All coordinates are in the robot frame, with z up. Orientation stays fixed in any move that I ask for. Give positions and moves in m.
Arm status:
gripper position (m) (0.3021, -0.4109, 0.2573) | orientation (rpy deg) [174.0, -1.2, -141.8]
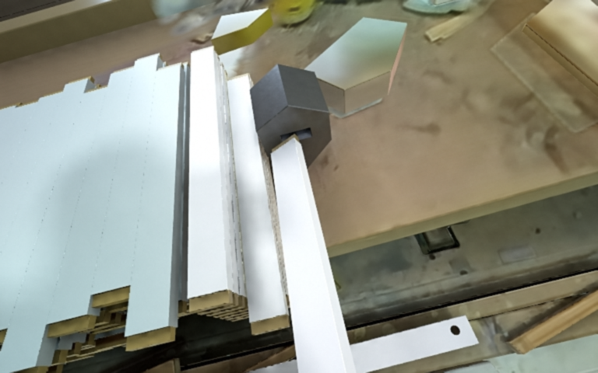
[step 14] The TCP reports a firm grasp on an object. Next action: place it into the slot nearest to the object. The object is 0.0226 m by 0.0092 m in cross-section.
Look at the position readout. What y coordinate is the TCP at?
-0.4109 m
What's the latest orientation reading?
[174.0, -1.2, -141.8]
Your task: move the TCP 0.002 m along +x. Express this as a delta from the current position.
(0.0020, 0.0000, 0.0000)
